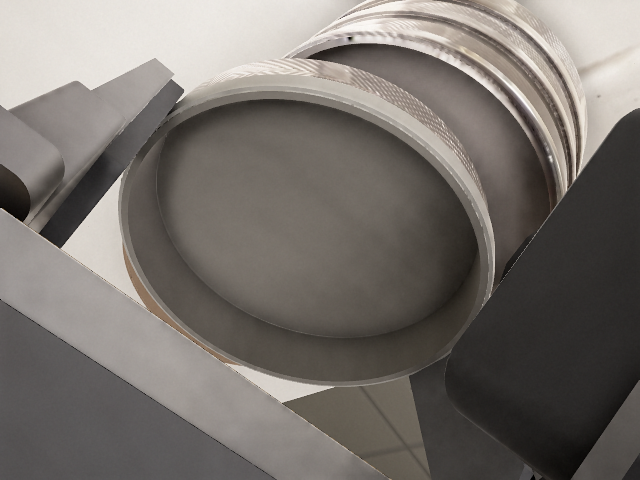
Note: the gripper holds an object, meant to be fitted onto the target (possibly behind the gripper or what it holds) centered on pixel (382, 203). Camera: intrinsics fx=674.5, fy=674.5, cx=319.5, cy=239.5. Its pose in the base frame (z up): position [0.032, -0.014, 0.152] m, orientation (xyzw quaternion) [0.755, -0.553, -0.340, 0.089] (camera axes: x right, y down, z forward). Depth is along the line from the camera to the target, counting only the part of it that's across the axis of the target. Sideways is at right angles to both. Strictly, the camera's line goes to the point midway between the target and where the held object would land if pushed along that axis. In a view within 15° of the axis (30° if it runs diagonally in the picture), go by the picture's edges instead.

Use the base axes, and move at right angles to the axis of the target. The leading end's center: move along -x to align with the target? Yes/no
no

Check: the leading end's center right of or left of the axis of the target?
left

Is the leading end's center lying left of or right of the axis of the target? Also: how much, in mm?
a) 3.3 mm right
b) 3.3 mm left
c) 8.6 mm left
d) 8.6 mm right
c

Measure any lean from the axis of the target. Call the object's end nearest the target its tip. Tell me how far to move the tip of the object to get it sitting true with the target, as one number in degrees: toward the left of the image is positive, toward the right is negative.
-13°

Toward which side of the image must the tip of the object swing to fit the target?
Right

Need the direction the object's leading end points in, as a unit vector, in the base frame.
[0.05, 0.23, -0.97]

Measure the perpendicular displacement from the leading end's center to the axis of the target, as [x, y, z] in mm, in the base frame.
[2.2, -10.1, 0.0]

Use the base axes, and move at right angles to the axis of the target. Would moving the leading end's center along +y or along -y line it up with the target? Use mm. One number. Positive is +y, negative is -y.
-10.1

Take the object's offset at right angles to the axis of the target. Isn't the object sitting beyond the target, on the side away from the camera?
Yes

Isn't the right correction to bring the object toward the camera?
Yes
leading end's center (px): (313,219)
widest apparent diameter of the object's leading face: 347 px
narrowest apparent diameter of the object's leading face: 271 px
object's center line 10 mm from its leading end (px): (301,252)
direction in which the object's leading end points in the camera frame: [0.21, -0.62, 0.76]
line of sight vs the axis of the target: 35°
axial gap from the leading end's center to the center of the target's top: 10.6 mm
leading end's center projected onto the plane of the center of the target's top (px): (335,194)
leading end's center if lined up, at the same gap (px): (363,229)
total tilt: 13°
